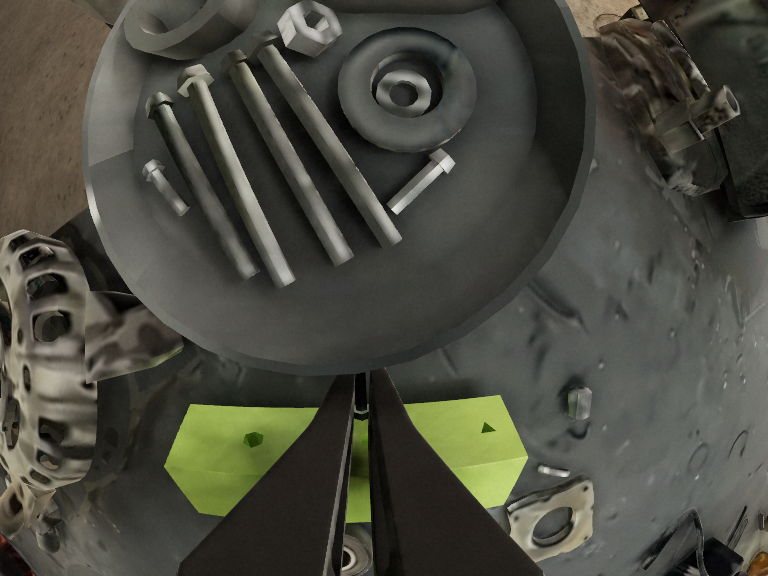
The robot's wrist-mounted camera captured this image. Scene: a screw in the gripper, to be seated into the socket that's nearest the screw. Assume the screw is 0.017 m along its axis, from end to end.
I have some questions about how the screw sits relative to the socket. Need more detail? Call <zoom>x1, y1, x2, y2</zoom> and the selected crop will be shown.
<zoom>300, 350, 420, 470</zoom>
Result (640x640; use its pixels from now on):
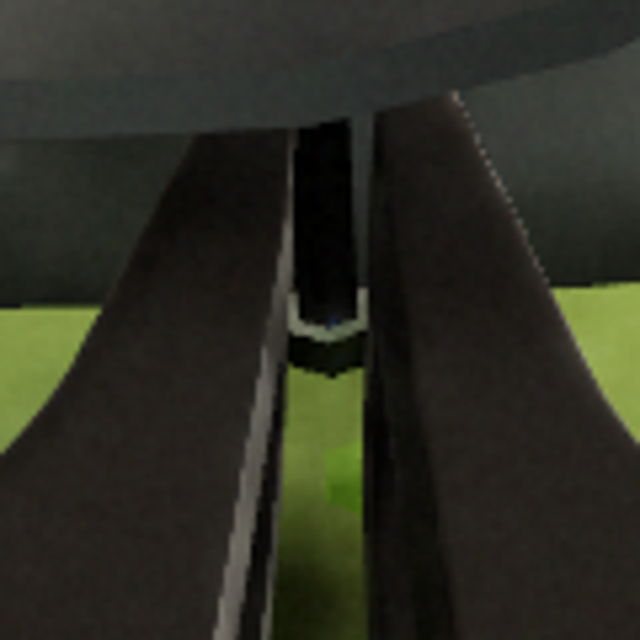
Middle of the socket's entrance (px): (379, 477)
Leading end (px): (330, 351)
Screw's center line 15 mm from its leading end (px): (318, 130)
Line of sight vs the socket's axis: 38°
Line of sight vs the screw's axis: 55°
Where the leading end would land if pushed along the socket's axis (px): (336, 451)

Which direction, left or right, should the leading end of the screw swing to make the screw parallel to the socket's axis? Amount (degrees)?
0°

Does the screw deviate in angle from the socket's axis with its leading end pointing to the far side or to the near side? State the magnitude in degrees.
Near side, 13°

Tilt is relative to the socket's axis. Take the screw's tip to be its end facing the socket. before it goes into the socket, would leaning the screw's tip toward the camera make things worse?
yes
